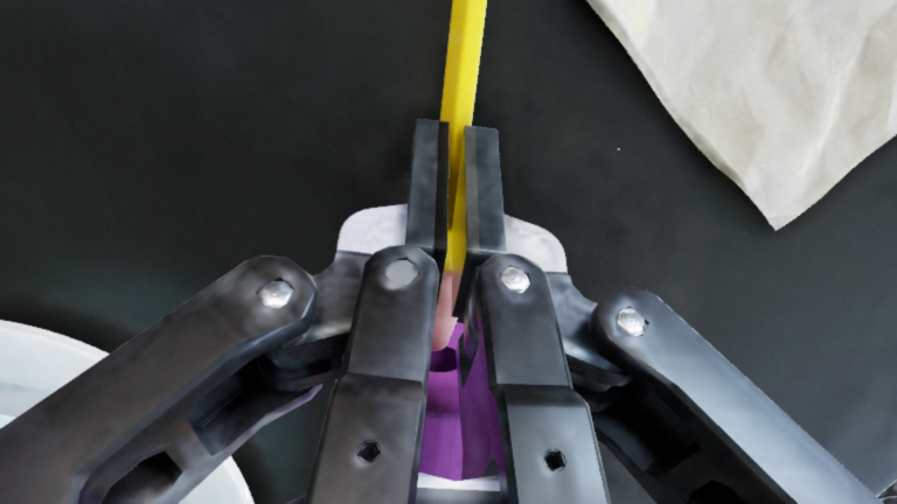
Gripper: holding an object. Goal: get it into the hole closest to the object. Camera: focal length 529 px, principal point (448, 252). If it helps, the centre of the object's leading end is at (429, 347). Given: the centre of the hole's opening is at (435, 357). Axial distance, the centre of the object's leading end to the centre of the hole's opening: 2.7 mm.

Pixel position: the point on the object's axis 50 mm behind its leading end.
(452, 149)
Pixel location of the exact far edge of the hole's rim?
(436, 344)
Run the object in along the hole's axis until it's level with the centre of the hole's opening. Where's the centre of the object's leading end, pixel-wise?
(428, 356)
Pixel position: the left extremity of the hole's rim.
(406, 354)
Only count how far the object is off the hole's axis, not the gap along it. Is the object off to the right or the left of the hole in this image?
The left
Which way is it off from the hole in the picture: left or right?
Left
